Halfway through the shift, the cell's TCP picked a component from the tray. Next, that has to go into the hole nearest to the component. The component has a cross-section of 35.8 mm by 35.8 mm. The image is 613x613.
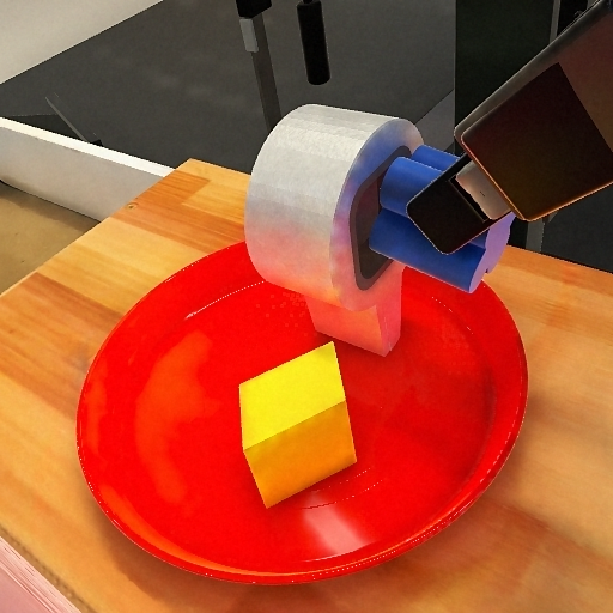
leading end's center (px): (397, 197)
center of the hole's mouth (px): (384, 219)
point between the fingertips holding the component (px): (450, 204)
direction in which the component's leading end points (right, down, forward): [-0.82, -0.42, 0.39]
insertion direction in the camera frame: [-0.82, -0.29, 0.50]
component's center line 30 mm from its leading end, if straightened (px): (476, 216)
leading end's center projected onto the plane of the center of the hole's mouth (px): (386, 194)
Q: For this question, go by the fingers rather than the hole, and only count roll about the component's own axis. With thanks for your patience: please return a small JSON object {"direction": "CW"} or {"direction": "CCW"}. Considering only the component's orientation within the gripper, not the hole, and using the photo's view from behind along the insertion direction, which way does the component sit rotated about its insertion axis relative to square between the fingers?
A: {"direction": "CW"}
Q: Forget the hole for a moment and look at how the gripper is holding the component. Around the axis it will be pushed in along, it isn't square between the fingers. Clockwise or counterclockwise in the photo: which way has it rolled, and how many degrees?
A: clockwise, 8 degrees
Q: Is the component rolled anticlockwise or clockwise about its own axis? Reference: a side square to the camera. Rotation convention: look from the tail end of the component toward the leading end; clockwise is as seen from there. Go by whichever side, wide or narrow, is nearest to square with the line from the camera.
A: anticlockwise
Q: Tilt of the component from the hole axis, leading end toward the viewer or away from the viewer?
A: toward
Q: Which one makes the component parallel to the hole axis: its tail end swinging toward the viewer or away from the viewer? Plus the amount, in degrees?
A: toward, 5°
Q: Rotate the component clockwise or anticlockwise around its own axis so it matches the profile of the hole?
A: anticlockwise
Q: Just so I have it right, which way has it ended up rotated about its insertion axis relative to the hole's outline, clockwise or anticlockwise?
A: Clockwise
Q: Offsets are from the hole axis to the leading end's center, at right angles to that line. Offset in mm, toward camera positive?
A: 4 mm
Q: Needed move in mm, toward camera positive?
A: -4 mm
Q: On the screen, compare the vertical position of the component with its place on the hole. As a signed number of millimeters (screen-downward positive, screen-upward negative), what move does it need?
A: +9 mm
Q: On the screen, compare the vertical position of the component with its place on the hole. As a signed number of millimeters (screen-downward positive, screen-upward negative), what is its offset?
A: -9 mm
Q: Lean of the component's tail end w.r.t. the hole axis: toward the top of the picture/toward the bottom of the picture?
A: down
